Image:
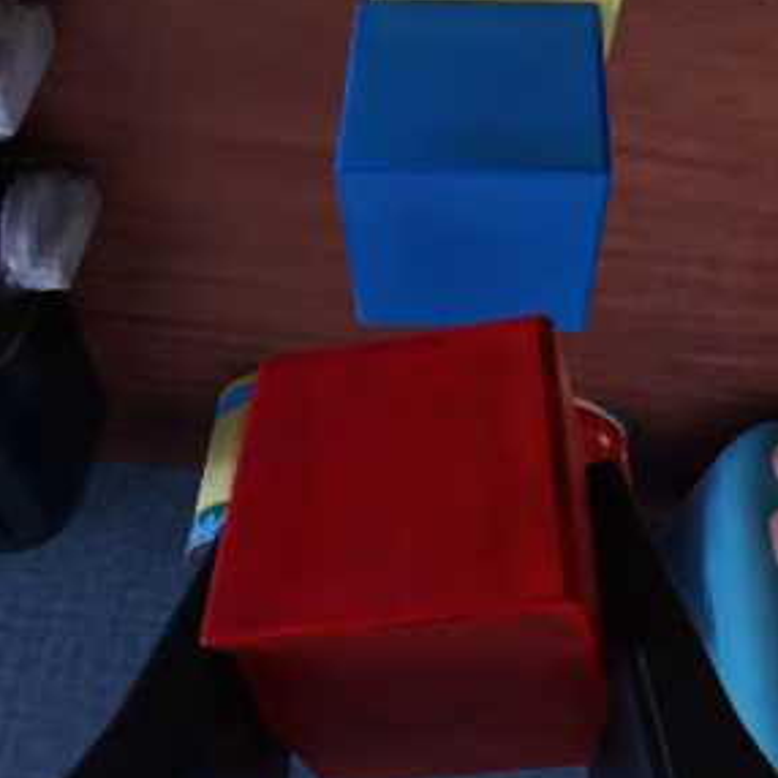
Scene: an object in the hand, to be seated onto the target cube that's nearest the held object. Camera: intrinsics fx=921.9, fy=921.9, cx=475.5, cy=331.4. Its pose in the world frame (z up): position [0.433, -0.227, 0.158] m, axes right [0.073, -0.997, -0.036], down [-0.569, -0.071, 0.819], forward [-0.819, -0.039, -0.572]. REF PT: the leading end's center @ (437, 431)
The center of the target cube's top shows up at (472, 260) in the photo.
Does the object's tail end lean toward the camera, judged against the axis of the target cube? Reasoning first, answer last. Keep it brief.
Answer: If it were straight, the object would be seen about 61° from end-on
It's seen about 51° from end-on
Its tail end leans 61 - 51 = 10° toward the camera, so its leading end points away from the camera
Final answer: yes
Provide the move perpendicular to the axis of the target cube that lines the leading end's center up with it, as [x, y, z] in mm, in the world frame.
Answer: [3.2, -2.6, 0.0]
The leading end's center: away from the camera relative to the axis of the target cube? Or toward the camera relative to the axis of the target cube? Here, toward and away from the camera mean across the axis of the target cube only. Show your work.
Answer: Leading end at (437, 431), target cube at (472, 260)
Gap along the axis ≈ 20.7 mm
Pushed straight on, it lands at (448, 275)
Its miss has a component of 17.1 px away from the camera
Scale that way ≈ 5.42 px/mm
Offset = 17.1 / 5.42 = 3.2 mm
Final answer: away
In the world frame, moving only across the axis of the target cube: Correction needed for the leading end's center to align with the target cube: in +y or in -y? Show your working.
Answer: Move right ≈ 2.7 mm, along [0.02, -1.00, 0.00]
Move away from the camera ≈ -3.2 mm, along [-1.00, -0.02, 0.00]
y: 2.7 × -1.0 + -3.2 × -0.02 = -2.6 mm
Final answer: -y
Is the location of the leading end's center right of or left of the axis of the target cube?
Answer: left
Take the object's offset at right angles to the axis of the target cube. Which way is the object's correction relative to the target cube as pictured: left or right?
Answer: Right
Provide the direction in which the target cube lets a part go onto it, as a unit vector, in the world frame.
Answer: [0.00, 0.00, -1.00]
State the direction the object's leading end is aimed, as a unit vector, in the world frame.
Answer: [-0.18, 0.03, -0.98]
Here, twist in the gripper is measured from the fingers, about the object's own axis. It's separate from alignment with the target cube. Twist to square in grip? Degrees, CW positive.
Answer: +13°
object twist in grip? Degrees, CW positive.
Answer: -13°
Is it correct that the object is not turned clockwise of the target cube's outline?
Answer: Yes
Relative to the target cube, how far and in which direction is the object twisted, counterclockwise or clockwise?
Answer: It's twisted 13° counterclockwise.
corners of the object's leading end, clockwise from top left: (252, 357), (554, 307), (597, 494), (350, 527)
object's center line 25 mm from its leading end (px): (430, 660)
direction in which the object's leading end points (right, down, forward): [0.00, -0.71, 0.71]
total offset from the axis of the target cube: 4.2 mm
